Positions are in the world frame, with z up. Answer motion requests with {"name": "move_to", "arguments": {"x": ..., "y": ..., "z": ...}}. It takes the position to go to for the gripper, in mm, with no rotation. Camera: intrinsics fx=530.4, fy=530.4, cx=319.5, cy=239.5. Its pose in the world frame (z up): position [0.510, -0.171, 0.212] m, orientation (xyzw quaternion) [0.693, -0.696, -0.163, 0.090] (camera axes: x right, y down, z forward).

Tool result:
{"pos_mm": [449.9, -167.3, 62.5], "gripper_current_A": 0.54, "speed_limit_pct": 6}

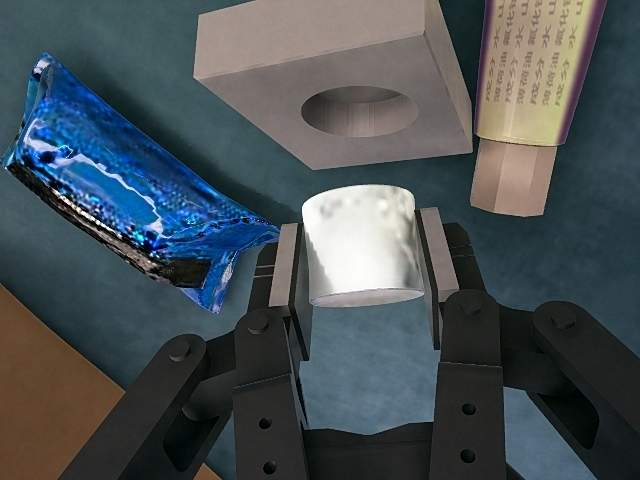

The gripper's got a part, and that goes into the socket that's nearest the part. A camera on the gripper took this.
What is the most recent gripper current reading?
0.54 A
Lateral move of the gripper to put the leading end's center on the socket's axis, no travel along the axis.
{"name": "move_to", "arguments": {"x": 453.1, "y": -167.4, "z": 67.6}}
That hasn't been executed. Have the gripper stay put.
{"name": "move_to", "arguments": {"x": 449.9, "y": -167.3, "z": 62.5}}
